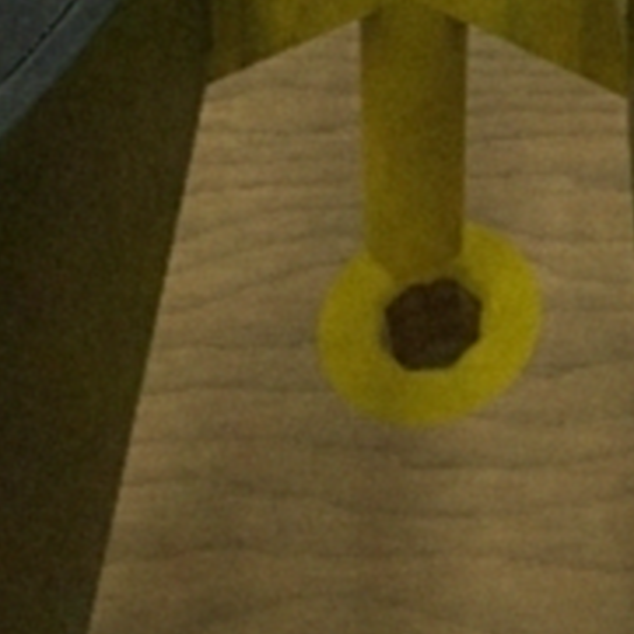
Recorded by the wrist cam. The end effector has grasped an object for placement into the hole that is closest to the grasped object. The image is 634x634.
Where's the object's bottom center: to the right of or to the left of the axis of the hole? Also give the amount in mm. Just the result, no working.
Left, 0.2 mm

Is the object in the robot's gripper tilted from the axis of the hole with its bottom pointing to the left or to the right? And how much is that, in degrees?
Left, 7 deg

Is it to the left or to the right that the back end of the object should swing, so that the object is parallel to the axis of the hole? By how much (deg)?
Left, 7 deg
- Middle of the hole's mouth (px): (429, 317)
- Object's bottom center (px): (415, 252)
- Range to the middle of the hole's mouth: 19.2 cm
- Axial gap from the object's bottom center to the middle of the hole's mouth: 11.1 mm
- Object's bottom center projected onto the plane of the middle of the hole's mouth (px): (428, 318)
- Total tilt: 7 deg
